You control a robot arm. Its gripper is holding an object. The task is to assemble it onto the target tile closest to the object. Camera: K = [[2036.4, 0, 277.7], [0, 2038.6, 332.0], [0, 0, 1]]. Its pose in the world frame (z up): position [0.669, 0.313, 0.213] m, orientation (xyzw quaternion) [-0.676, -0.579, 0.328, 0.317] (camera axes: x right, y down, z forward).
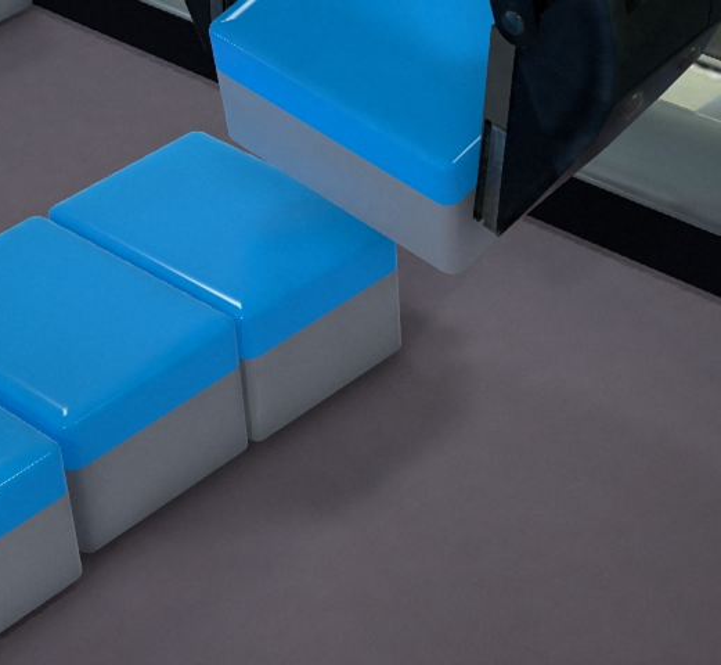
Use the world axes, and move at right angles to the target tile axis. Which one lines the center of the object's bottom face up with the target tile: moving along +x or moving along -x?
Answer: -x
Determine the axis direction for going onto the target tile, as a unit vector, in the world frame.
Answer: [0.00, 0.00, -1.00]
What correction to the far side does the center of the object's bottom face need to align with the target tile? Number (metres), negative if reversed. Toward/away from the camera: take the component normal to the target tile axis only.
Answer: -0.001
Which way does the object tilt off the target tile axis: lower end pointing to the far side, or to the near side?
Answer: Far side
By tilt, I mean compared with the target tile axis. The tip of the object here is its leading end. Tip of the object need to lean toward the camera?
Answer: Yes
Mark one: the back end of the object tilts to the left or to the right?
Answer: left
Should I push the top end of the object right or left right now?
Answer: Right
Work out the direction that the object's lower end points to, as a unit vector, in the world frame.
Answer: [-0.29, 0.07, -0.96]
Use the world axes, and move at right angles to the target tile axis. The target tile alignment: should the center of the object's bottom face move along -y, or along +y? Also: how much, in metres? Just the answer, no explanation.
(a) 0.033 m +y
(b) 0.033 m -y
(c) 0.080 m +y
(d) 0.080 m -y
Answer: b
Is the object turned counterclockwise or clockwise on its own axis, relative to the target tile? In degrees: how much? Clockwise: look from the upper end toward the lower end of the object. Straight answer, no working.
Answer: Counterclockwise, 1 deg
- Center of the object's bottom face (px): (407, 142)
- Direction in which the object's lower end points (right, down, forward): [0.11, 0.60, 0.79]
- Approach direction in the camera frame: [0.08, 0.81, 0.58]
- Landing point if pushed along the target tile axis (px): (409, 193)
